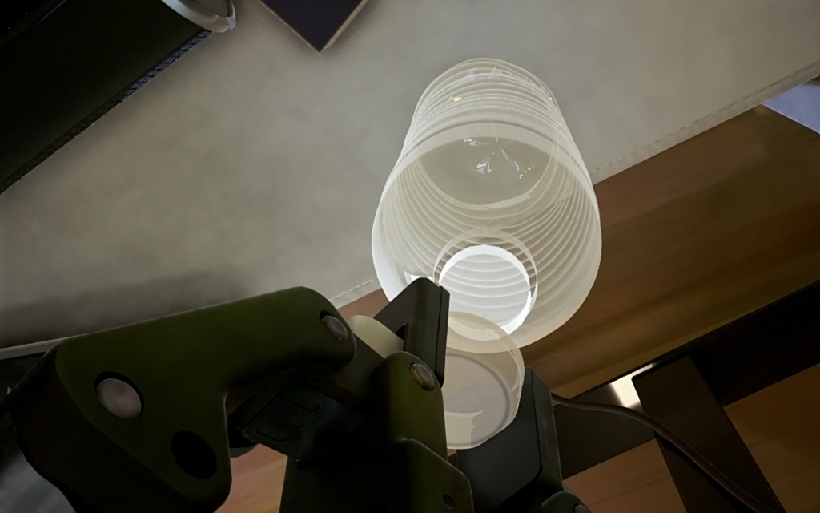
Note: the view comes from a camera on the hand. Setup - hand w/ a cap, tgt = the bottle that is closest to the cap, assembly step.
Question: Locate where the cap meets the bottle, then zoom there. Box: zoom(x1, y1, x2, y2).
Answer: zoom(300, 213, 600, 513)
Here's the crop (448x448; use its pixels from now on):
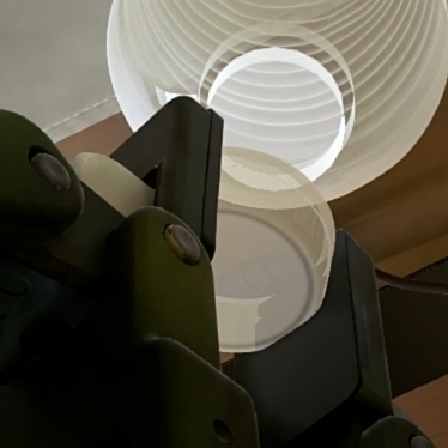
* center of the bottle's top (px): (274, 126)
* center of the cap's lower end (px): (235, 228)
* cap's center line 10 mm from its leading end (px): (225, 273)
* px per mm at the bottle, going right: 6.5
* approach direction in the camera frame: [0.08, -0.32, 0.94]
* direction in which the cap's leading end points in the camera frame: [0.17, -0.51, 0.85]
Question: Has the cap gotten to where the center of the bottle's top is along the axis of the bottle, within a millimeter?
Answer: no
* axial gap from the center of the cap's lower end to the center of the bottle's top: 25 mm
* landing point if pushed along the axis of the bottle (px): (240, 159)
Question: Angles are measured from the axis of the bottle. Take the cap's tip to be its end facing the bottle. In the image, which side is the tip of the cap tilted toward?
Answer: Right
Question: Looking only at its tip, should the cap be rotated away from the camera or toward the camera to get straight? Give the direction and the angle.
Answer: Away from the camera, 12°
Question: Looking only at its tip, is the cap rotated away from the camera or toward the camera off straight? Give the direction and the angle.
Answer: Toward the camera, 12°
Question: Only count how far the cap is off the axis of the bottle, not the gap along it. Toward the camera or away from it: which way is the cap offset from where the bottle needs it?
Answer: Away
